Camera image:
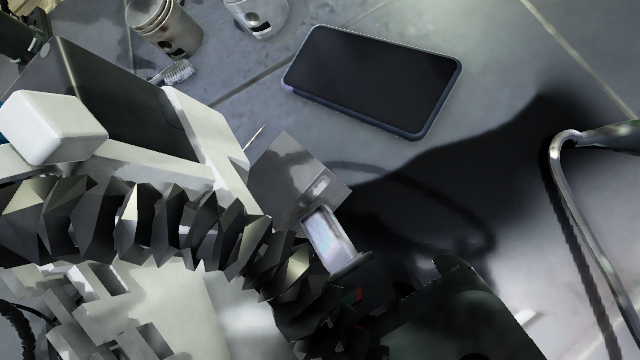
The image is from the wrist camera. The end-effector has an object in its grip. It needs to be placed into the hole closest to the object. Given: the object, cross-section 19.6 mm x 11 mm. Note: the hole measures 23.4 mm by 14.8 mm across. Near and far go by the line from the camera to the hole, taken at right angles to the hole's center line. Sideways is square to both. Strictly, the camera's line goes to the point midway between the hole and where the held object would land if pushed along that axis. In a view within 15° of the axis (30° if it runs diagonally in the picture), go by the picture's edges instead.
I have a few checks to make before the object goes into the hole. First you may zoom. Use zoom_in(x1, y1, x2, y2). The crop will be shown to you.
zoom_in(230, 120, 390, 280)
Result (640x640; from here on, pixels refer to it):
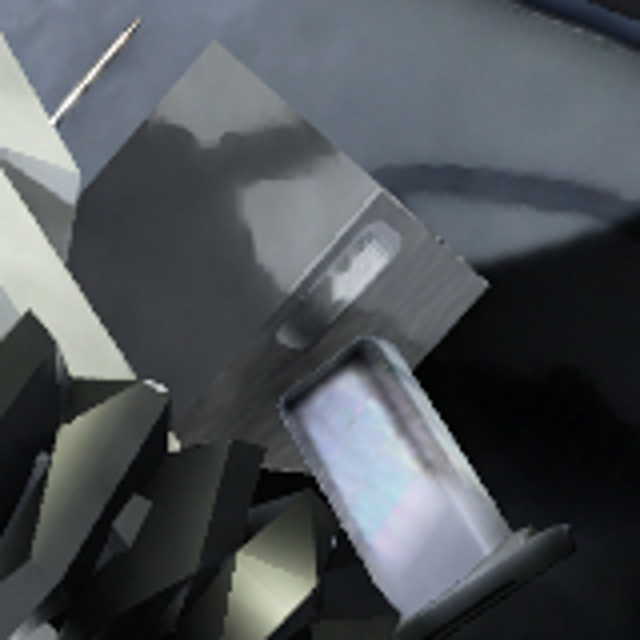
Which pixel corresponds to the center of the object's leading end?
[330, 367]
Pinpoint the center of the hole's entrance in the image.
[336, 292]
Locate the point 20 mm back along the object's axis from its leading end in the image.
[396, 478]
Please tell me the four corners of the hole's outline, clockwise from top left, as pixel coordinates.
[369, 226], [398, 248], [306, 352], [269, 338]
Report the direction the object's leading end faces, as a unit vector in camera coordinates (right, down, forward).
[-0.50, -0.78, 0.38]
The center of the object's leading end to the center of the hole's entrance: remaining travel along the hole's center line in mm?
10 mm
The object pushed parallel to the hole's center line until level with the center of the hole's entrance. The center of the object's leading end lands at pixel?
[290, 326]
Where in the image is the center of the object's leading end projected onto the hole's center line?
[376, 330]
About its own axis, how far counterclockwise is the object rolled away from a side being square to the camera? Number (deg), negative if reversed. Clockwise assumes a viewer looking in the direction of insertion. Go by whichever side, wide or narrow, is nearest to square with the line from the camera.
17.4
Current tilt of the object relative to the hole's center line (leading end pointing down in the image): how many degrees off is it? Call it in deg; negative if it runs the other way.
-13.3
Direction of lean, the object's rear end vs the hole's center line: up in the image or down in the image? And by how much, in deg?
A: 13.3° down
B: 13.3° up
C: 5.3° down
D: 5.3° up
A
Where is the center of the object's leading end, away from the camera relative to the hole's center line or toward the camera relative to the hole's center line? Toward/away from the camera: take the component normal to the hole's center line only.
toward
